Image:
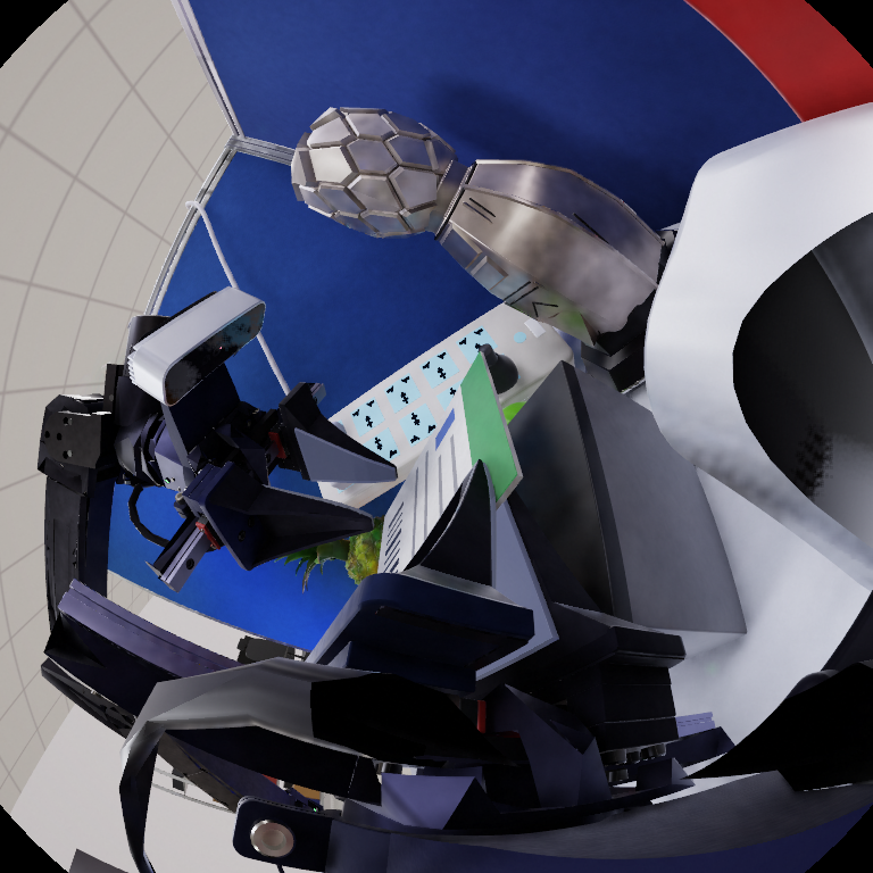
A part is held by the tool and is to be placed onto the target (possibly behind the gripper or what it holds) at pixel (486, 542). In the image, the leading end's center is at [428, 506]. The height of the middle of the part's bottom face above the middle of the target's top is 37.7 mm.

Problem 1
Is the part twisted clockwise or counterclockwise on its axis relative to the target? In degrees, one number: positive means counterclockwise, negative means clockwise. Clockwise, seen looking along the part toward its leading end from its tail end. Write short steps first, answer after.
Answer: Across its leading end, its midline runs from [381, 578] to [498, 397]
Matched to the target, that would run from [384, 556] to [502, 420]
So it's rolled about 14° counterclockwise
So: 14

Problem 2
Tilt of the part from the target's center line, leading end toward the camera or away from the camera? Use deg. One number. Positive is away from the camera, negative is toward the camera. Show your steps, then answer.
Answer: If it were straight, the part would be seen about 73° from end-on
It's seen about 73° from end-on
Its tail end leans 73 - 73 = 0°
So: 0

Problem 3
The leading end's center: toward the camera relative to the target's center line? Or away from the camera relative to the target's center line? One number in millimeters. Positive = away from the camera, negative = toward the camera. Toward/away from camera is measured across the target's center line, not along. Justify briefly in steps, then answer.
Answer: Leading end at [428, 506], target at [486, 542]
Gap along the axis ≈ 37.7 mm
Pushed straight on, it lands at [500, 529]
Its miss has a component of 9.8 px toward the camera
Scale that way ≈ 0.92 px/mm
Offset = 9.8 / 0.92 = 10.7 mm
So: -10.7

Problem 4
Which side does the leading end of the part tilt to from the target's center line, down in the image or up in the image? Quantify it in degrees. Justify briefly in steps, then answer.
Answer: Leading end at [428, 506]
10 mm back along its center line: [408, 498]
If it were straight, that would be at [408, 499]
The difference has a component of 0.5 px up in the image
At about 2.27 px/mm, that's 0.5 / 2.27 = 0.2 mm
Its tail end leans asin(0.2 / 10) = 1° that way, so its leading end points down in the image
So: Down, 1 degree

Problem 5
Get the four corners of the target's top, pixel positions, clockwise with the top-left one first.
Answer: [561, 357], [617, 623], [415, 688], [434, 508]

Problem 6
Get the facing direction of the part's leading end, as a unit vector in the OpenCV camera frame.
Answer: [0.90, 0.37, 0.24]
